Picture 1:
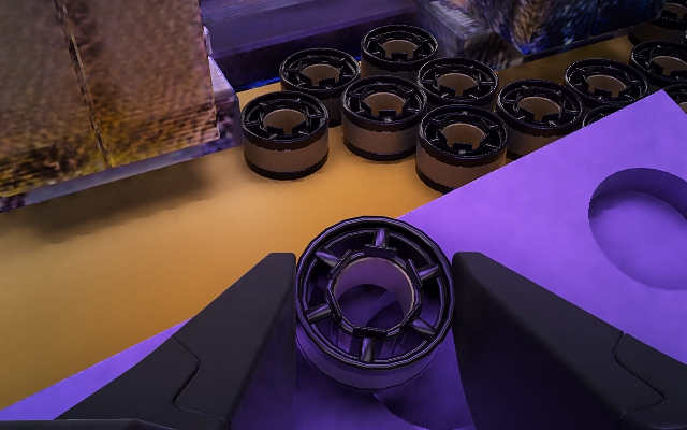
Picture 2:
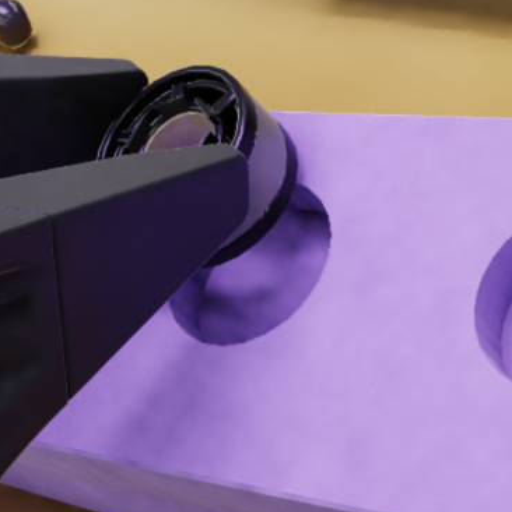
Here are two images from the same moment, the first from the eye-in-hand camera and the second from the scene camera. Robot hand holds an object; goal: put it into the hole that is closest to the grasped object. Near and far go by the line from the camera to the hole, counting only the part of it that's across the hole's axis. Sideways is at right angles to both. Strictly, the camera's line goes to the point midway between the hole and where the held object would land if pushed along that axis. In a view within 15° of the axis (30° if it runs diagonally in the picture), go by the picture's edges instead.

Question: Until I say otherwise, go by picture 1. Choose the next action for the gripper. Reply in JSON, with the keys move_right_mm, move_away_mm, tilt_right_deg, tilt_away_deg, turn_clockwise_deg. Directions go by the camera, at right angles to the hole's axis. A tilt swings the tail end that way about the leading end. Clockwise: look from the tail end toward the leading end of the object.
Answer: {"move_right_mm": 12.7, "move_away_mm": 0.3, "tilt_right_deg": 0, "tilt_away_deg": 1, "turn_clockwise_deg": 0}
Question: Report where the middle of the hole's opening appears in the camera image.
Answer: (436, 349)
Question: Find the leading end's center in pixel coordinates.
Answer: (368, 319)
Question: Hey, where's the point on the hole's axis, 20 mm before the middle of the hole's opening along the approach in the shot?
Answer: (460, 306)
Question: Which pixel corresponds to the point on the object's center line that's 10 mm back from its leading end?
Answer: (373, 297)
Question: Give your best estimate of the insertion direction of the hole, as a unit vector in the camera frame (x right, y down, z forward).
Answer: [-0.06, 0.49, 0.87]
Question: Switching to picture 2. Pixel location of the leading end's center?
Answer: (222, 191)
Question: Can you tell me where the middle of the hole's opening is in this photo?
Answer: (247, 260)
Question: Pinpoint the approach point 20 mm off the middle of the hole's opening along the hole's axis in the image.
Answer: (169, 187)
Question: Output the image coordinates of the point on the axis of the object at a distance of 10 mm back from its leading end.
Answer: (183, 155)
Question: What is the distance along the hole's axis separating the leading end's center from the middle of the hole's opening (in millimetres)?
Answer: 1.8 mm
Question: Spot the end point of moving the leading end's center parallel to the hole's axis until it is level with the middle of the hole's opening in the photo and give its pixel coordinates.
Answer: (229, 197)
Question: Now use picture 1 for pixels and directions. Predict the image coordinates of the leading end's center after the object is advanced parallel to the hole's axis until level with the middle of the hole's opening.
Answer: (367, 322)
